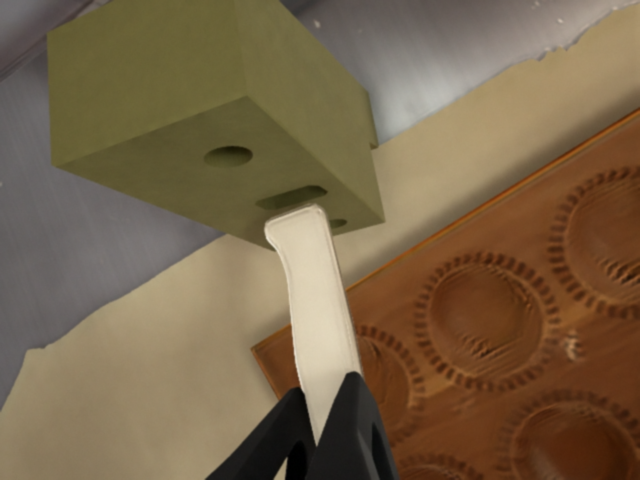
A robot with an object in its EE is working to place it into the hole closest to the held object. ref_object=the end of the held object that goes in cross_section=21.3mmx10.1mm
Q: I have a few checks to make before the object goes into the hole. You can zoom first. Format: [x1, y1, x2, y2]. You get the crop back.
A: [120, 110, 490, 480]
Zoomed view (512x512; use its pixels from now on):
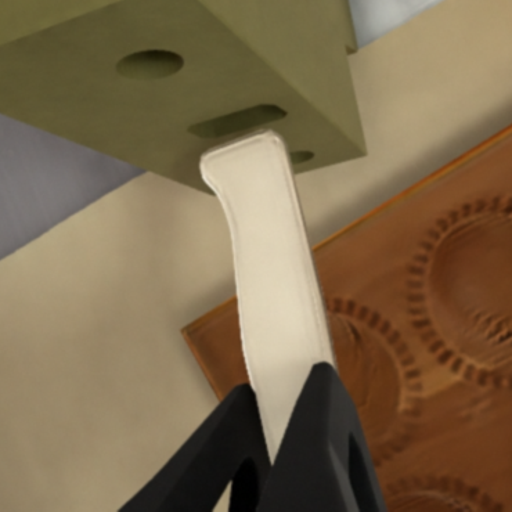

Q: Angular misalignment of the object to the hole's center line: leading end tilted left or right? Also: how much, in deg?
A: left, 2 deg

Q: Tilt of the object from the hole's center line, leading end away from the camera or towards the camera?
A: away

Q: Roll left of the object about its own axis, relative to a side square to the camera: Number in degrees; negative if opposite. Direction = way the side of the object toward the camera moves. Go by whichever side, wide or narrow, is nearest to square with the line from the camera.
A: 21
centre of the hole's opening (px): [237, 122]
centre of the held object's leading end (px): [241, 142]
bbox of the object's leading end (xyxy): [201, 125, 280, 158]
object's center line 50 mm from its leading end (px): [281, 346]
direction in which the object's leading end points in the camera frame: [-0.20, -0.91, 0.36]
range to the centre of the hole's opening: 17.8 cm
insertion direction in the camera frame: [-0.17, -0.95, 0.26]
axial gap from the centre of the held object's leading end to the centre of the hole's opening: 5.5 mm
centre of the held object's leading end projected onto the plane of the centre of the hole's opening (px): [237, 121]
